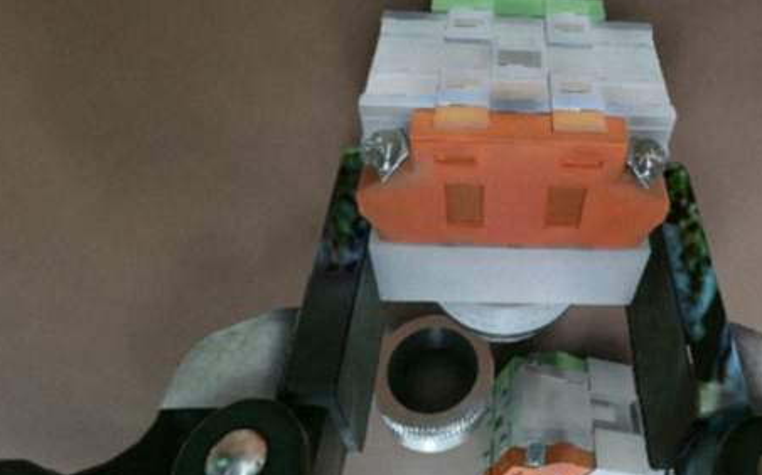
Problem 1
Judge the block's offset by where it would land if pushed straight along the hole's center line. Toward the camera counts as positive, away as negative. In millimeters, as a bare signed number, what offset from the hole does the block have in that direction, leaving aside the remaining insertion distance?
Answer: 4

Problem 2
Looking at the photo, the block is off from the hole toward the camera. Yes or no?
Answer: Yes

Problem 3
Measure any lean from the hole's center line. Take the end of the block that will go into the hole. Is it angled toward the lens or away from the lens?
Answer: Away from the lens

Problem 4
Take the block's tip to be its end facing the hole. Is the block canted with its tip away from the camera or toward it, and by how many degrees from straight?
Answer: Tip away from the camera, 4°

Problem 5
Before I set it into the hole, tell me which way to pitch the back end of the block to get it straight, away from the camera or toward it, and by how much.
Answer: Away from the camera by 4°

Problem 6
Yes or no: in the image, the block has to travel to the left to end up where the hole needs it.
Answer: Yes
